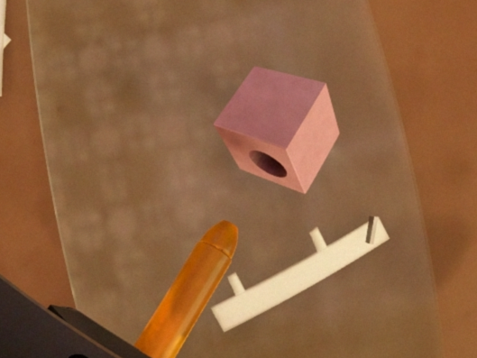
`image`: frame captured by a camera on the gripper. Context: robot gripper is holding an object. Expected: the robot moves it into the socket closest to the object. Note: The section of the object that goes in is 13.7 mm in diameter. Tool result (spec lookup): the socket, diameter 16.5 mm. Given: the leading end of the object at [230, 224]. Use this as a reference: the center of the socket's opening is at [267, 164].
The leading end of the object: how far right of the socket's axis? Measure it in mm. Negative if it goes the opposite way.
0.4

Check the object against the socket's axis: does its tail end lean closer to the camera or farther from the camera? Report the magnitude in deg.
Closer, 4°

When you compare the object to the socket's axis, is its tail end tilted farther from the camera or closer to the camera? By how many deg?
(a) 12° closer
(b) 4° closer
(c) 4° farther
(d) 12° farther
b

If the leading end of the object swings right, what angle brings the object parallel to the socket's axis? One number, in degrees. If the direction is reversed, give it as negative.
3

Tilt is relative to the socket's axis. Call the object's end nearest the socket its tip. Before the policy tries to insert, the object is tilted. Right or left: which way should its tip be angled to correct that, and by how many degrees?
Right, 3 degrees
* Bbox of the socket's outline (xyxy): [248, 150, 287, 177]
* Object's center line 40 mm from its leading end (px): [172, 322]
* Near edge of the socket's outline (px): [272, 157]
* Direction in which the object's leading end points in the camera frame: [0.49, -0.75, 0.45]
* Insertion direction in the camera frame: [0.54, -0.75, 0.38]
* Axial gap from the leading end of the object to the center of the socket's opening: 27.1 mm
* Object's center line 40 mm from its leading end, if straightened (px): [166, 319]
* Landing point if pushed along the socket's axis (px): [268, 164]
